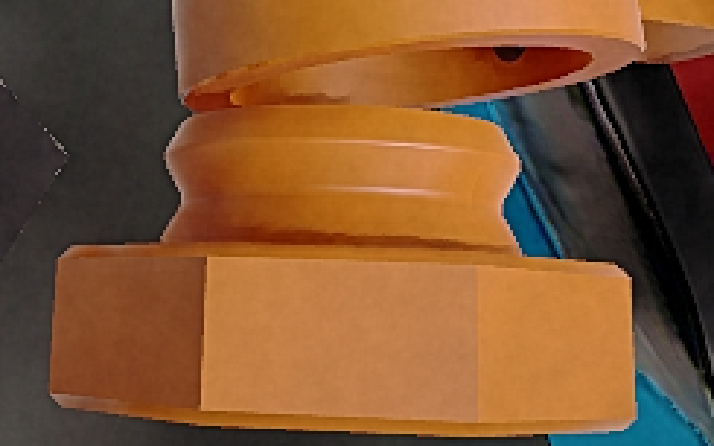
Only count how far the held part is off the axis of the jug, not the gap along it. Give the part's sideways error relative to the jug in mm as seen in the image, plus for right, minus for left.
-6.3 mm
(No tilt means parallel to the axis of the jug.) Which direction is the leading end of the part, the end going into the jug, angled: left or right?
right
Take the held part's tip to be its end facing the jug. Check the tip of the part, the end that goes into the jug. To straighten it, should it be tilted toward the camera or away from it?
Toward the camera
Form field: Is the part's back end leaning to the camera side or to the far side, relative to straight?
The back end leans 1.7° to the camera side.
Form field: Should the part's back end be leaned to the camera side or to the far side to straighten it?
The back end should be leaned 1.7° to the far side.
